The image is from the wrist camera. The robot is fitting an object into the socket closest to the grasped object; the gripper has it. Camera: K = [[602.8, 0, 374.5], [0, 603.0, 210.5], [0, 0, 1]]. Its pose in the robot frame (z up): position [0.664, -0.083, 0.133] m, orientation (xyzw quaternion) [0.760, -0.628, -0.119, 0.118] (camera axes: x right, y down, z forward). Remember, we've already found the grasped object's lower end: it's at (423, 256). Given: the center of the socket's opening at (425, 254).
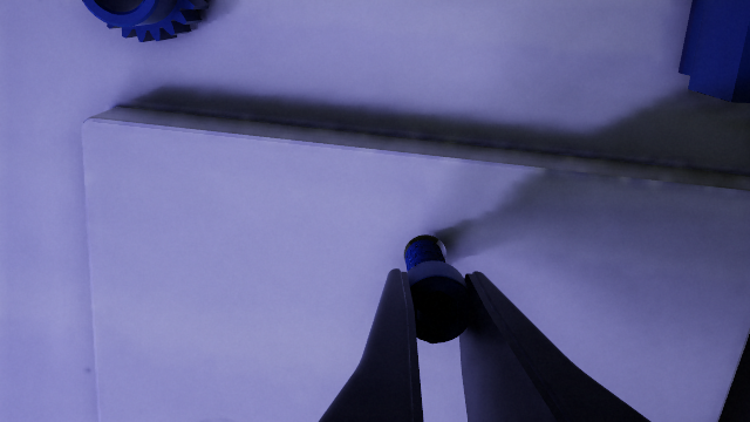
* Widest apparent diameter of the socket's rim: 41 px
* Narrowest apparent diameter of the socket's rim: 37 px
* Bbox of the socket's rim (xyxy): [404, 235, 445, 273]
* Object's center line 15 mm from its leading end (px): (429, 282)
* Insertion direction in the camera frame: [0.03, -0.33, 0.94]
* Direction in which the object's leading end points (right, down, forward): [0.01, -0.26, 0.97]
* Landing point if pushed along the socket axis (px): (423, 254)

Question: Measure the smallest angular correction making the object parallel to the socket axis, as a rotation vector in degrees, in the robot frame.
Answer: [-1, -4, 0]

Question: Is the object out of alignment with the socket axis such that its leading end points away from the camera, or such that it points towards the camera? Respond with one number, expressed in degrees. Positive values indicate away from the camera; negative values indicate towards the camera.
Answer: 4

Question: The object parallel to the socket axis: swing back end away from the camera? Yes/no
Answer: Yes

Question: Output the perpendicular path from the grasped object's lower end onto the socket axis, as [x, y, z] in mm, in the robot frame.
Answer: [0.0, -0.4, 0.0]

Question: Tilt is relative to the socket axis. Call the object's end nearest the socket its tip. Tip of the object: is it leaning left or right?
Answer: Left.

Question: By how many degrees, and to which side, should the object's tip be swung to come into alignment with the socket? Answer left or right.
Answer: 2 degrees, right
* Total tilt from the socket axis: 5°
